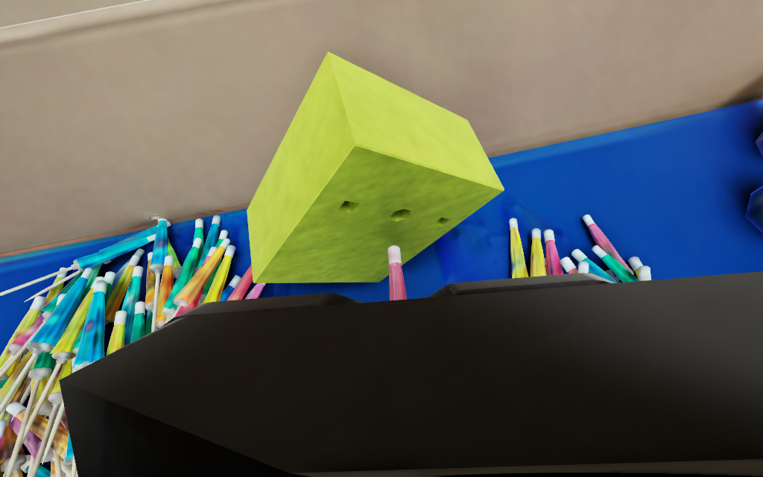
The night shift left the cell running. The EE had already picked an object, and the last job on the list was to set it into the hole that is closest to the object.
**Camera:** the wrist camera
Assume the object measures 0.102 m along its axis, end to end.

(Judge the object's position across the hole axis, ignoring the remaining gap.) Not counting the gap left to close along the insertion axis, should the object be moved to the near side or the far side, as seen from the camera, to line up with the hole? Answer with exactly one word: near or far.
far

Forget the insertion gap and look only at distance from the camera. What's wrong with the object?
Too close to the camera.

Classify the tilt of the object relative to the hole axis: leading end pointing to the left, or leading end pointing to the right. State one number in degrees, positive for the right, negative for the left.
10.5

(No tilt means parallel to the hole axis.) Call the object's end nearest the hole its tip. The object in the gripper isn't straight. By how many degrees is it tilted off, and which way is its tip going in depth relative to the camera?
6.7°, tip away from the camera

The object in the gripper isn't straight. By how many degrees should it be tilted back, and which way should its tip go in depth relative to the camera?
6.7°, tip toward the camera

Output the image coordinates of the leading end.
(393, 247)

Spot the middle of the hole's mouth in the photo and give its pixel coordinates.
(400, 215)

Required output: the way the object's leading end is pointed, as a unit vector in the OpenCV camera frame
[-0.06, -0.85, 0.52]

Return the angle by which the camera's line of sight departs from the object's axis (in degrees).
60.4

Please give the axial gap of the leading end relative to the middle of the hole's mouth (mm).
15.5

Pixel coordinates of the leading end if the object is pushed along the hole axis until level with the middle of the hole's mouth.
(383, 215)

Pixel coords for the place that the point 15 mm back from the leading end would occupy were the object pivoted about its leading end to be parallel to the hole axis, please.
(404, 280)

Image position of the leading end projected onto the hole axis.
(410, 246)

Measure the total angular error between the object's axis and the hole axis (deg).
12.4
